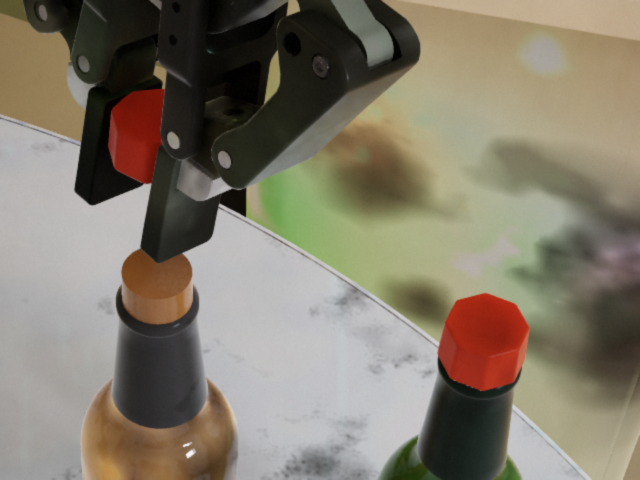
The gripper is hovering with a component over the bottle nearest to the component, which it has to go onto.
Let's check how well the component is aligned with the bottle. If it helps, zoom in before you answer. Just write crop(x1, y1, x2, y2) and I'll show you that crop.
crop(0, 50, 320, 370)
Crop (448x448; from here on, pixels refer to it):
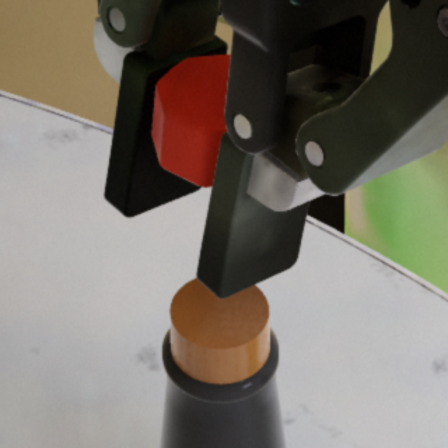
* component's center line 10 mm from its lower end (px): (217, 106)
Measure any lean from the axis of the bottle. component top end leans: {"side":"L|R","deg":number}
{"side":"R","deg":2.9}
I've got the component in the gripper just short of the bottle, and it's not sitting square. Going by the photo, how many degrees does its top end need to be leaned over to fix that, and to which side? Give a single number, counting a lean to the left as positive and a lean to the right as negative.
2.9°
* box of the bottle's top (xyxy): [169, 272, 269, 349]
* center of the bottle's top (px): (219, 310)
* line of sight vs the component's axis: 47.7°
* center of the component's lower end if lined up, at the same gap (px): (219, 187)
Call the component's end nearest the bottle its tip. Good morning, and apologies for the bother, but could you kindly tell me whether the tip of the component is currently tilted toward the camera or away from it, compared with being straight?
Toward
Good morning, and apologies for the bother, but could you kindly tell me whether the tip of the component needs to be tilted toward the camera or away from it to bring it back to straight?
Away
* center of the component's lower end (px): (214, 145)
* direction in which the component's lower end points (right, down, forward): [-0.11, 0.71, 0.70]
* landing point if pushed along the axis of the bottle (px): (215, 268)
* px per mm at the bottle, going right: 5.0
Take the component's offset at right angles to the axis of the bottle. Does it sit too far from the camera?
Yes.
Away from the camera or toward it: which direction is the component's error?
Away from the camera.
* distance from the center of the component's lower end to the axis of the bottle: 11.5 mm
